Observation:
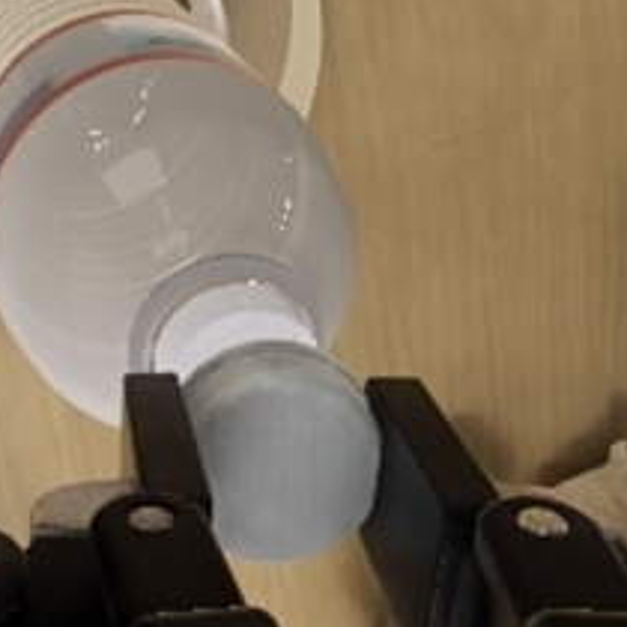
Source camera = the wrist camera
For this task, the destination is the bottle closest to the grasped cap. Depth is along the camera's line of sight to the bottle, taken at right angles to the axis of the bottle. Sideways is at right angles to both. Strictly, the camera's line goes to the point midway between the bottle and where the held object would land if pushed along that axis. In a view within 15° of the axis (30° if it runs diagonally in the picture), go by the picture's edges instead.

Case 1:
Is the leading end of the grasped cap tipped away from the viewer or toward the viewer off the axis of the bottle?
Away
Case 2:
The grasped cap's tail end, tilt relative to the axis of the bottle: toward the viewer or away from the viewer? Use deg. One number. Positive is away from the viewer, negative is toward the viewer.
-7
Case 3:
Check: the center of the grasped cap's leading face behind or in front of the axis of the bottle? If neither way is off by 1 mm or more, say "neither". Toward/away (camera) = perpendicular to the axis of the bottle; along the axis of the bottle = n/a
Behind
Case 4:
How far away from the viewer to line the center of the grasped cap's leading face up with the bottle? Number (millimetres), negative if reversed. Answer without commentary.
-4
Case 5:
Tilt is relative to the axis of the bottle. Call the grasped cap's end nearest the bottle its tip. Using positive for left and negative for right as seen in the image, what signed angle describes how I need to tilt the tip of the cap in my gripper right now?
5°
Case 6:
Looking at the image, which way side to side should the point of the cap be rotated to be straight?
Left
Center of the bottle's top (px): x=246, y=384
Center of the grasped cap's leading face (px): x=266, y=435
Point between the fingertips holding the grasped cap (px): x=266, y=440
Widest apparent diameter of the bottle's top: 161 px
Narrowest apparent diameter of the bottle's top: 136 px
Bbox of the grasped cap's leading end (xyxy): [163, 338, 371, 525]
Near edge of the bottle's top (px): x=211, y=322
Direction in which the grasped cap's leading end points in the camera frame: [-0.02, -0.37, 0.93]
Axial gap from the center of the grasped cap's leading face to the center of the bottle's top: 7 mm
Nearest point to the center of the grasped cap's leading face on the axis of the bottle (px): x=261, y=410
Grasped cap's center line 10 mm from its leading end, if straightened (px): x=288, y=474
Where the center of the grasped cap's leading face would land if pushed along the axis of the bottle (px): x=252, y=408
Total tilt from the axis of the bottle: 8 degrees
